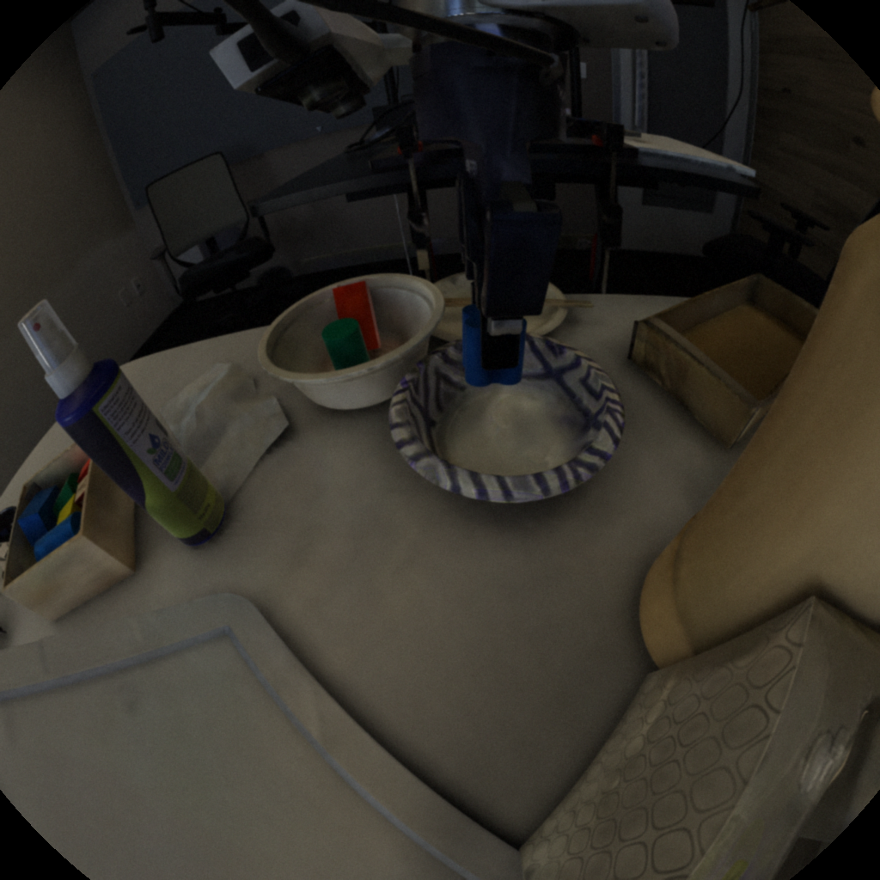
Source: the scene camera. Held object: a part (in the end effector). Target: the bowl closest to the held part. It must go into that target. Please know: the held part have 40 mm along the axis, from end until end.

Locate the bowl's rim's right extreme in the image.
(605, 392)
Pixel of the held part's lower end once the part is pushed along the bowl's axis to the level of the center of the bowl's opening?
(491, 376)
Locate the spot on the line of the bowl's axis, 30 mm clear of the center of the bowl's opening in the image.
(506, 354)
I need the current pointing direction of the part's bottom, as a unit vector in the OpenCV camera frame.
[0.05, 0.73, 0.68]
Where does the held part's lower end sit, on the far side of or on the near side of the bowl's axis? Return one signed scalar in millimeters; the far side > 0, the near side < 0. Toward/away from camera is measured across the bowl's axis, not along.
+15.7
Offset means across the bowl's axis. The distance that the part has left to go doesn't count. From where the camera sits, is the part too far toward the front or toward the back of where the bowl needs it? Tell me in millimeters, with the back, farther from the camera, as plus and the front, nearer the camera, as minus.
+15.7 mm
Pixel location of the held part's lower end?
(491, 370)
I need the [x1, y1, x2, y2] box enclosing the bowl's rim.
[407, 336, 606, 475]
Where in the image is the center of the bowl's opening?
(506, 392)
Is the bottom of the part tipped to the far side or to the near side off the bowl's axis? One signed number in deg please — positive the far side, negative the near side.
-7
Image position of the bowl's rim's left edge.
(407, 394)
